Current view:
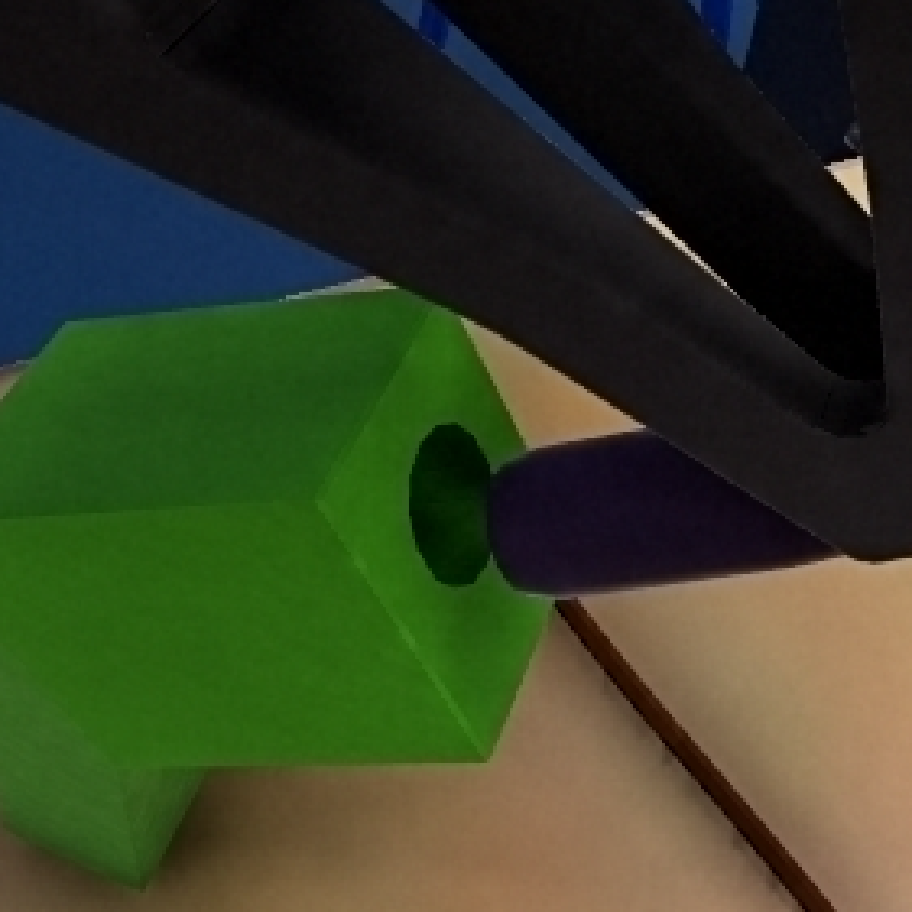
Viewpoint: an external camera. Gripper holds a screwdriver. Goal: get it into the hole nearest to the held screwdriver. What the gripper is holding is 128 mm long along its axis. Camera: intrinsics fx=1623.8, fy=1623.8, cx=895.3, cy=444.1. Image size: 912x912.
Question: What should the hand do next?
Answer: Tilt the screwdriver's tail end 4° toward the bottom of the picture and 3° away from the viewer, pivoting on its leading end. Shift the screwdriver 2.2 mm toward the top of the picture and 2.1 mm away from the viewer. Then guide it straight in.
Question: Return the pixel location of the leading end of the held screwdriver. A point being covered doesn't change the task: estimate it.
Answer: x=513, y=528
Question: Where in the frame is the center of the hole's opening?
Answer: x=455, y=505
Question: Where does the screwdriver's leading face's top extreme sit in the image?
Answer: x=505, y=458
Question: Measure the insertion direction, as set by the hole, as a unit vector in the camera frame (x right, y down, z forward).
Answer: [-0.96, 0.07, 0.27]
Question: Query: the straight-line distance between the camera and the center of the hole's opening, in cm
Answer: 14.6 cm
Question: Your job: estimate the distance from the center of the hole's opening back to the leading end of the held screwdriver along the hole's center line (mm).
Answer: 6.7
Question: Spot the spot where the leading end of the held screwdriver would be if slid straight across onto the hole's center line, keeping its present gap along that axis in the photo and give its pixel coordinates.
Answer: x=524, y=501
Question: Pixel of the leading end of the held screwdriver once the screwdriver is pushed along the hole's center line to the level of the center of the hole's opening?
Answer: x=443, y=532
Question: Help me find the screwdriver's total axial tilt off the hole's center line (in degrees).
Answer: 5
